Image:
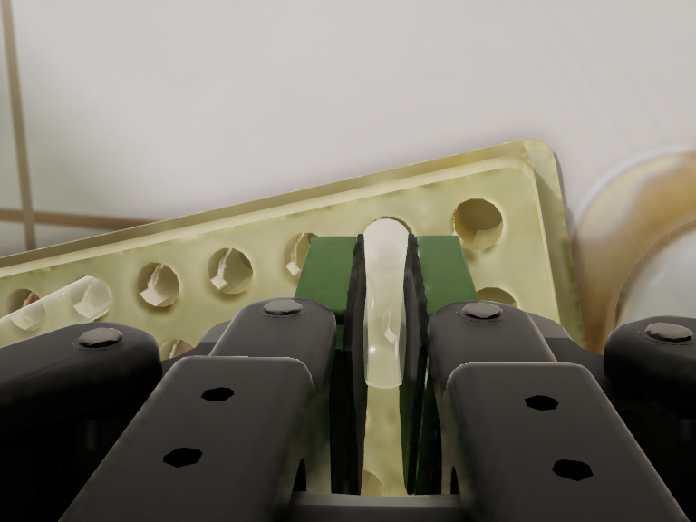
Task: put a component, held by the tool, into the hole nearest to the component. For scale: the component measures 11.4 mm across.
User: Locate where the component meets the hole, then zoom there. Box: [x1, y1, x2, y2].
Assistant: [280, 170, 450, 340]
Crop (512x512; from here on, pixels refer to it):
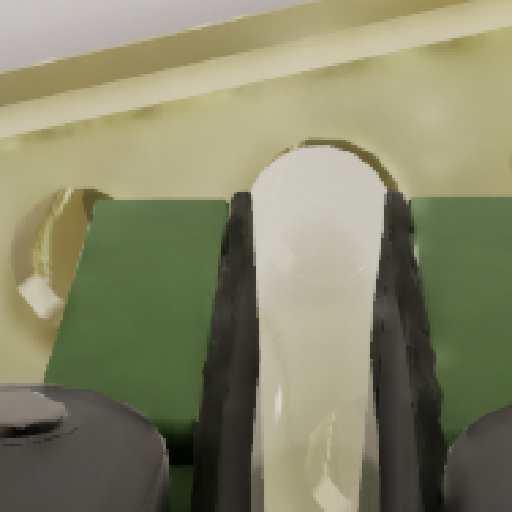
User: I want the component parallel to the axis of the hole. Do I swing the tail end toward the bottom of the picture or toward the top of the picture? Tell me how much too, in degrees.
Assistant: 0°
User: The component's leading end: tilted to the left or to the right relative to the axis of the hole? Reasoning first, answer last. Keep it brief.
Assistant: Leading end at (318, 215)
50 mm back along its center line: (315, 435)
If it were straight, that would be at (151, 421)
The difference has a component of 161.1 px to the right
At about 17.05 px/mm, that's 161.1 / 17.05 = 9.4 mm
Its tail end leans asin(9.4 / 50) = 11° that way, so its leading end points to the left
Answer: left
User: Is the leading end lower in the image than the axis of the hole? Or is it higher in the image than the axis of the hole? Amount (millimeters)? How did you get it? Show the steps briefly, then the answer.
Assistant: Leading end at (318, 215), hole at (327, 213)
Gap along the axis ≈ 3.6 mm
Pushed straight in, it lands at (327, 205)
Its miss has a component of 8.2 px toward the top of the picture
Scale that way ≈ 12.32 px/mm
Offset = 8.2 / 12.32 = 0.7 mm
Answer: 0.7 mm higher
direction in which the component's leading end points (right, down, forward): [0.05, -0.27, 0.96]
